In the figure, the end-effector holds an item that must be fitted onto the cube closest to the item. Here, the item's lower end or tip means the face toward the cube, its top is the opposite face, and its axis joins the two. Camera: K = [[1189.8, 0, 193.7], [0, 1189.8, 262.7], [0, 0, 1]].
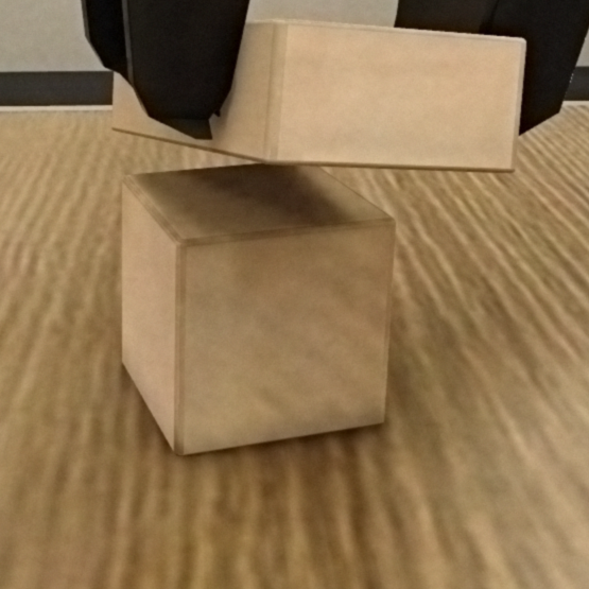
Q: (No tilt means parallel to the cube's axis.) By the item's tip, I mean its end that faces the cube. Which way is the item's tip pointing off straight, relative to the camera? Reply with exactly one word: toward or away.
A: toward

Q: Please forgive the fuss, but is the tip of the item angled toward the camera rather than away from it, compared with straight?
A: Yes

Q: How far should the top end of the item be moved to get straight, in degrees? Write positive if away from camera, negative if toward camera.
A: -12°

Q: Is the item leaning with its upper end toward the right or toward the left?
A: Its upper end is leaning toward the right.

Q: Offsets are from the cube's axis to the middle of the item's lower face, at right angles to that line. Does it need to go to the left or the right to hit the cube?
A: left

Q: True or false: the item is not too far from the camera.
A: True

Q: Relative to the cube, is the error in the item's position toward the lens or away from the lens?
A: Toward the lens
